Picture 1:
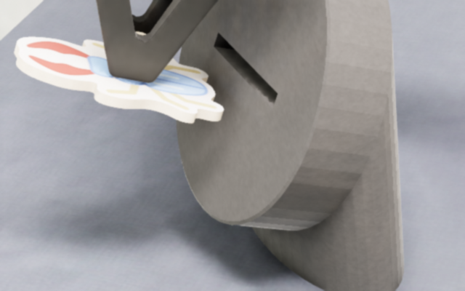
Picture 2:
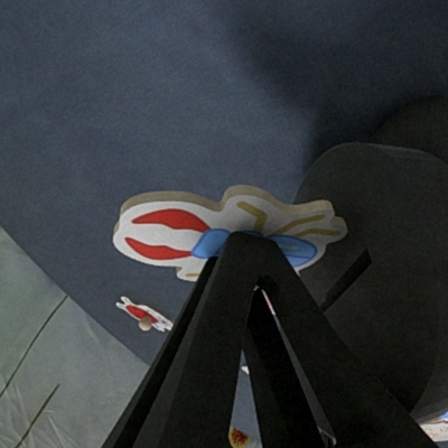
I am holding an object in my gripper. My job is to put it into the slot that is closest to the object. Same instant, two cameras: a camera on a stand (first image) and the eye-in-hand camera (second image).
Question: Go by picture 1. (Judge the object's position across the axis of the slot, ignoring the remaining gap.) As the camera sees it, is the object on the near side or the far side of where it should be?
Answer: the far side

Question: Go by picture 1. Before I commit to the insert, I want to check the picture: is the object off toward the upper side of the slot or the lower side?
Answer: It's off toward the lower side in the picture.

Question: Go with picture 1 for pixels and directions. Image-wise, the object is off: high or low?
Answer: Low

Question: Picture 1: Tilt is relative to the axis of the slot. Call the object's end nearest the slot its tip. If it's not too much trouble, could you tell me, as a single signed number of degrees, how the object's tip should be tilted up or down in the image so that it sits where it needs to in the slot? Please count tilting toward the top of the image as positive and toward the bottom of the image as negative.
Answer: +3°

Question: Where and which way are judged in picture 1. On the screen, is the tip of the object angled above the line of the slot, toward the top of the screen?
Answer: No

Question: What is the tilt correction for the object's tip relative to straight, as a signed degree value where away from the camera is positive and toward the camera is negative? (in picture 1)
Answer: +11°

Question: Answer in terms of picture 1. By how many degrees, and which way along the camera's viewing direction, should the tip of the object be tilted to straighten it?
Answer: 11° away from the camera

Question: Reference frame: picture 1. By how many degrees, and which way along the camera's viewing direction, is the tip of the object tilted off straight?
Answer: 11° toward the camera
